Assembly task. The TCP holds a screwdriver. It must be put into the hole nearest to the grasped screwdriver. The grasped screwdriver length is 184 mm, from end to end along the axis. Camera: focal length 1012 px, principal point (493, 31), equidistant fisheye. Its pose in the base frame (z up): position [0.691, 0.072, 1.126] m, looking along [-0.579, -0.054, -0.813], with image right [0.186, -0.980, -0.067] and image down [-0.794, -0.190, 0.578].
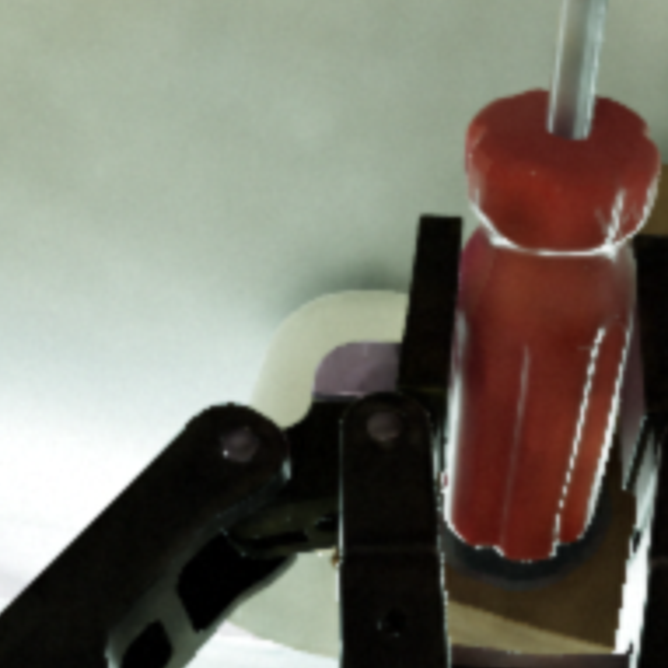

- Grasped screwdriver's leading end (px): (516, 508)
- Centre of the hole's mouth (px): (521, 509)
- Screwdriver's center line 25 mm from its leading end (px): (529, 425)
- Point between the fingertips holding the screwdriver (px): (545, 263)
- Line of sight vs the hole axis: 29°
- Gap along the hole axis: 4 mm
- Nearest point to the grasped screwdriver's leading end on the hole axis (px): (518, 499)
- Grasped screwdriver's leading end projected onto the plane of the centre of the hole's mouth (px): (519, 517)

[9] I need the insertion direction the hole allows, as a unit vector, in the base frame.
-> [-0.94, -0.35, 0.00]

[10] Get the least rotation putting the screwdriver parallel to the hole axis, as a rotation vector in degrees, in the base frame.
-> [4, -10, 13]

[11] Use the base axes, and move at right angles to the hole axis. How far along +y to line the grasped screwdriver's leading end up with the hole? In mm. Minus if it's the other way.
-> 0

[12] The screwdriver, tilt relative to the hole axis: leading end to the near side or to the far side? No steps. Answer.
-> Near side

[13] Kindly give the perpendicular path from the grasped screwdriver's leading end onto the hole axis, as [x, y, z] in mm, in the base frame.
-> [0.1, -0.2, -2.0]

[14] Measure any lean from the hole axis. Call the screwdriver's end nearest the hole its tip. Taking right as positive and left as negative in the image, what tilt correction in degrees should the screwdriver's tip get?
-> 16°

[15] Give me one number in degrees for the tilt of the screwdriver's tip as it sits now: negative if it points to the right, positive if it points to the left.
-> +16°

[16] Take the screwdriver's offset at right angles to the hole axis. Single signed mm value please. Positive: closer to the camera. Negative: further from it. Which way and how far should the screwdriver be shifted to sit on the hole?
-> -2
